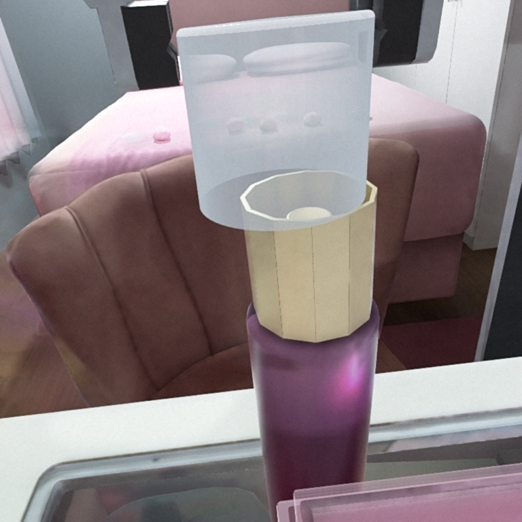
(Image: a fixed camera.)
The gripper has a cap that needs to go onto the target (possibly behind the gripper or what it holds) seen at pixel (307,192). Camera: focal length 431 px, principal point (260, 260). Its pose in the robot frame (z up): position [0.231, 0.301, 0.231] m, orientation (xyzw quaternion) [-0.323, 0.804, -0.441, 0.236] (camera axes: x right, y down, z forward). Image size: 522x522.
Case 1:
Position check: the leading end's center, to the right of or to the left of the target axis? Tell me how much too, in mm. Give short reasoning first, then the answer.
Leading end at (281, 195), target at (307, 192)
Gap along the axis ≈ 3.1 mm
Pushed straight on, it lands at (282, 205)
Its miss has a component of 26.3 px to the left
Scale that way ≈ 3.24 px/mm
Offset = 26.3 / 3.24 = 8.1 mm
Answer: Left, 8.1 mm
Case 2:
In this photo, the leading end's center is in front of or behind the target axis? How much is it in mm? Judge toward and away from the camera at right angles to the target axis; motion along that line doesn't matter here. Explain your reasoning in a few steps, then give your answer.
Leading end at (281, 195), target at (307, 192)
Gap along the axis ≈ 3.1 mm
Pushed straight on, it lands at (282, 205)
Its miss has a component of 11.2 px toward the viewer
Scale that way ≈ 1.23 px/mm
Offset = 11.2 / 1.23 = 9.1 mm
Answer: In front, 9.1 mm
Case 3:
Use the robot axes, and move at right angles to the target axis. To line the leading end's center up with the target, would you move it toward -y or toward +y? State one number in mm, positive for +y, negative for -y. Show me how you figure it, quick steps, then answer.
Move to the right ≈ 8.1 mm, along [-0.72, -0.70, 0.00]
Move away from the viewer ≈ 9.1 mm, along [0.70, -0.72, 0.00]
y: 8.1 × -0.7 + 9.1 × -0.72 = -12.2 mm
Answer: -12.2
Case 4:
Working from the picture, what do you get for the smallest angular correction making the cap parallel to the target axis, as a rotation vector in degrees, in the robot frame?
[-1, 0, 0]
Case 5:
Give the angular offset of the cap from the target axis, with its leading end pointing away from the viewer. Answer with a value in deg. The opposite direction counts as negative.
-1
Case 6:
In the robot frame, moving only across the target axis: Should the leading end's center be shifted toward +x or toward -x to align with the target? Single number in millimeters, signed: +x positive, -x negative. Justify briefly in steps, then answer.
Move to the right ≈ 8.1 mm, along [-0.72, -0.70, 0.00]
Move away from the viewer ≈ 9.1 mm, along [0.70, -0.72, 0.00]
x: 8.1 × -0.72 + 9.1 × 0.7 = 0.5 mm
Answer: +0.5
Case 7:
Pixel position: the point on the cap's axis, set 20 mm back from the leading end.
(277, 127)
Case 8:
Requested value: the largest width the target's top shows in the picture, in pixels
135 px
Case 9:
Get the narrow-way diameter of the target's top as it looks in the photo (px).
51 px
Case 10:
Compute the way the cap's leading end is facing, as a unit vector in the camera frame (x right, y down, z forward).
[0.08, 0.87, 0.49]
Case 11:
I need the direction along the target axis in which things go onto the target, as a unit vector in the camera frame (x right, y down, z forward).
[0.09, 0.86, 0.50]
